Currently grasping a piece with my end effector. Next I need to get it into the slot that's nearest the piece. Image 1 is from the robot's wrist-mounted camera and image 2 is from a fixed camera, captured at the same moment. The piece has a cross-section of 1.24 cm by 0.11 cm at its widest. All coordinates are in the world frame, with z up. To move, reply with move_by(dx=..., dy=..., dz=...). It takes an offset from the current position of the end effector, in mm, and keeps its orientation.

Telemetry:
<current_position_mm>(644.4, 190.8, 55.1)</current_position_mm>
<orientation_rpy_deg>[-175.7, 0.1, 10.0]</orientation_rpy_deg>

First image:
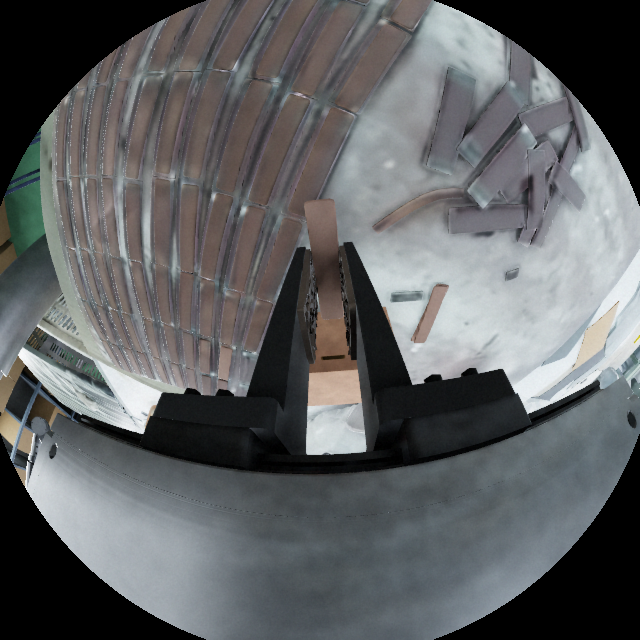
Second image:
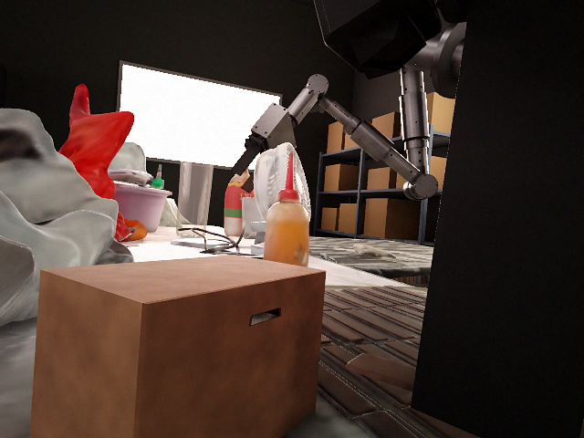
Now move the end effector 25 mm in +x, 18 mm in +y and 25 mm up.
move_by(dx=25.0, dy=18.0, dz=25.0)
